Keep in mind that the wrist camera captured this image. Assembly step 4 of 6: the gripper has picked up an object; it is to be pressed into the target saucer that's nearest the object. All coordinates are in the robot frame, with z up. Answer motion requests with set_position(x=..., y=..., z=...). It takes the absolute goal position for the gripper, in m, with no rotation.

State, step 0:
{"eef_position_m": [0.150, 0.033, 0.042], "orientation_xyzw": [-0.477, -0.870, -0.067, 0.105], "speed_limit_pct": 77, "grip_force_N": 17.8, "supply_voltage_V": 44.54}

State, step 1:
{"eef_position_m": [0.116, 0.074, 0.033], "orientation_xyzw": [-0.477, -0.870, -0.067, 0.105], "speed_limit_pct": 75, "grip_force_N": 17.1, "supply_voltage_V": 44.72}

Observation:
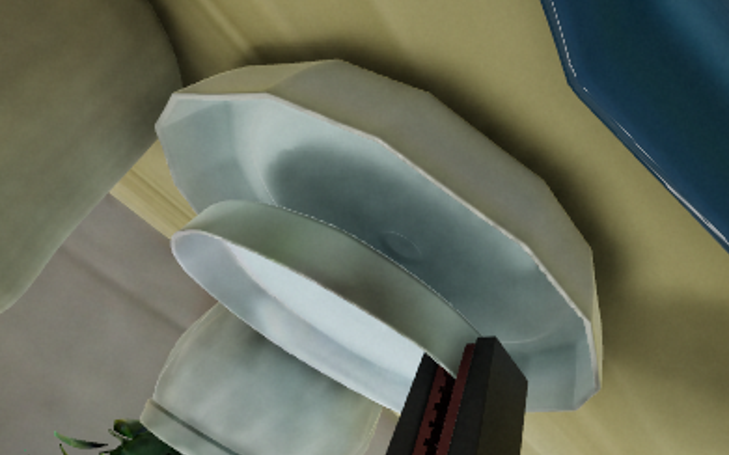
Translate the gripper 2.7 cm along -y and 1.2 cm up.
set_position(x=0.116, y=0.047, z=0.045)
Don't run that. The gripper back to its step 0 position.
set_position(x=0.150, y=0.033, z=0.042)
